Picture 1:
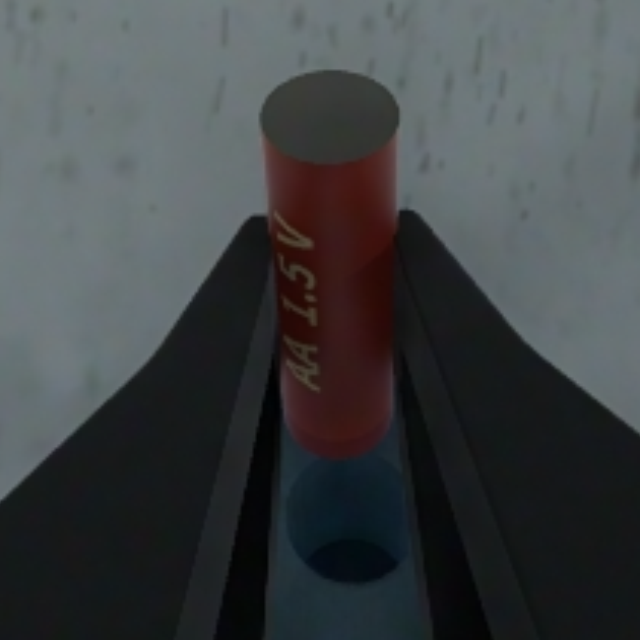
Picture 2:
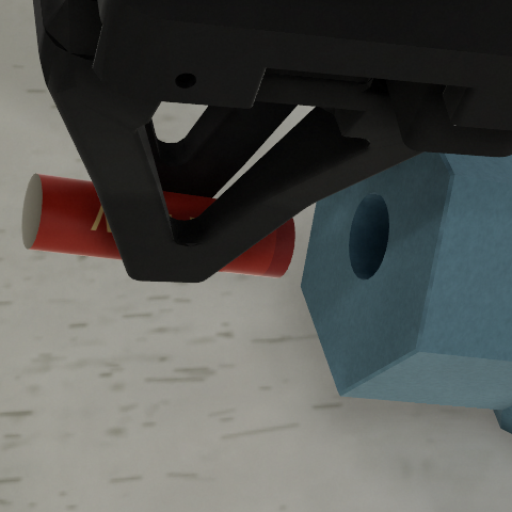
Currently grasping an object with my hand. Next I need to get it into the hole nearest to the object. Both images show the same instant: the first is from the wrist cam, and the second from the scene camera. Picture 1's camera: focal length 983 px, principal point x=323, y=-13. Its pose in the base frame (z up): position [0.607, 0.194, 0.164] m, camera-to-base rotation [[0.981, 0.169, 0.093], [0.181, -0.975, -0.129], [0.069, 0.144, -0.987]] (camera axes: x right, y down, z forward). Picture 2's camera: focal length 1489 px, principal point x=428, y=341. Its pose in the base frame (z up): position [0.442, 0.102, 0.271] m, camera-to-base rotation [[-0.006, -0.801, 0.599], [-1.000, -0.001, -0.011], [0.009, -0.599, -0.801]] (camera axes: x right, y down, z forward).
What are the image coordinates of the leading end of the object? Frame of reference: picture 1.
x=338, y=412
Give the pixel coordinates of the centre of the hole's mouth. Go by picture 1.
x=351, y=513
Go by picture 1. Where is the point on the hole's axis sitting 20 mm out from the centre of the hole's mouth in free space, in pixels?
x=351, y=425
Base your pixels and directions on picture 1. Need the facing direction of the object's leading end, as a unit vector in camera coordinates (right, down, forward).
[0.03, 0.83, 0.56]
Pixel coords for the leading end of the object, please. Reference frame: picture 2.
x=286, y=244
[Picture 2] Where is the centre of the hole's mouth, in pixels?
x=368, y=236
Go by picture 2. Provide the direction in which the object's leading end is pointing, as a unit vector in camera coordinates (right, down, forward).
[0.87, 0.09, 0.49]
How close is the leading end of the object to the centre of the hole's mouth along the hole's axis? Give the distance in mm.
16.4 mm
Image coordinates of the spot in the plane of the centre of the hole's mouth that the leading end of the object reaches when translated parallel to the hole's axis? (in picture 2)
x=361, y=254
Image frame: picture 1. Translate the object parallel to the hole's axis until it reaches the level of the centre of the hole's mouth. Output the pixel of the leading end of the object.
x=339, y=483
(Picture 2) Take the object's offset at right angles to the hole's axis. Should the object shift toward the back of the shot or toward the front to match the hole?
Toward the front
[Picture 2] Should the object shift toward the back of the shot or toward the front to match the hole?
Toward the front
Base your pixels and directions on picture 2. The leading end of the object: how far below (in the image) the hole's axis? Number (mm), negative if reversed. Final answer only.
3.8
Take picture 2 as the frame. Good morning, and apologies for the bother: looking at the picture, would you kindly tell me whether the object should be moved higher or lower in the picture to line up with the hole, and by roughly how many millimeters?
Higher, by 3.8 mm
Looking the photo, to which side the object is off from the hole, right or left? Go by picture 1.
Left
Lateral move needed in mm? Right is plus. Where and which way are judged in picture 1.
1.6 mm
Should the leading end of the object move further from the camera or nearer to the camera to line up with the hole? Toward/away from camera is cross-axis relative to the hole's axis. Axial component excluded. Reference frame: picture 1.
nearer
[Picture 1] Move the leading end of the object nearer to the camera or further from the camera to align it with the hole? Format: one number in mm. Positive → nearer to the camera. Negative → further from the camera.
3.9
